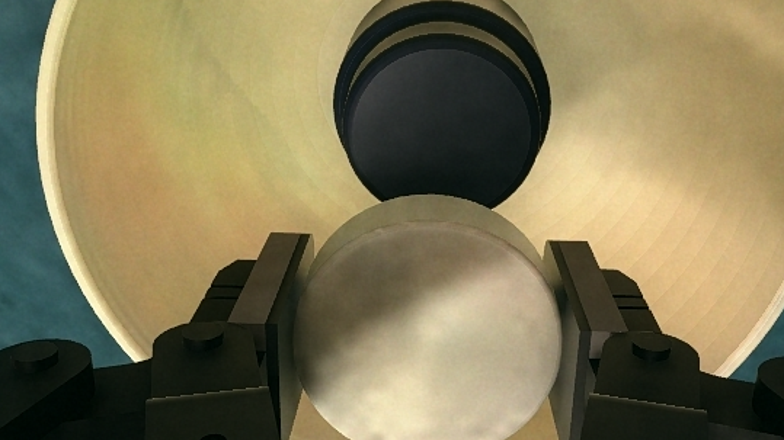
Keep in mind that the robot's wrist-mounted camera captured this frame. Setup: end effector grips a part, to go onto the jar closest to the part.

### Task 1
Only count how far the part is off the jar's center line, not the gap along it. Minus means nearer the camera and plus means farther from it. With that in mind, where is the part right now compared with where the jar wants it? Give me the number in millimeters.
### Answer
+20.9 mm
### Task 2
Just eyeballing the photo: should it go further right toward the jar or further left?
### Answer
It should go further right.
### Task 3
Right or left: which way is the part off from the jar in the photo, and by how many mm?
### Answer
Left, 1.7 mm
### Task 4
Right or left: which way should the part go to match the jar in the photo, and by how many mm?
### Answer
Right, 1.7 mm
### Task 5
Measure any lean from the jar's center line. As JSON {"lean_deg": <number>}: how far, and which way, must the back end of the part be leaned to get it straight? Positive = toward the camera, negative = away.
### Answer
{"lean_deg": -6}
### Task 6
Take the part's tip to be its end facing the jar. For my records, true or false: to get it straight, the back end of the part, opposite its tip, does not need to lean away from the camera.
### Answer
False
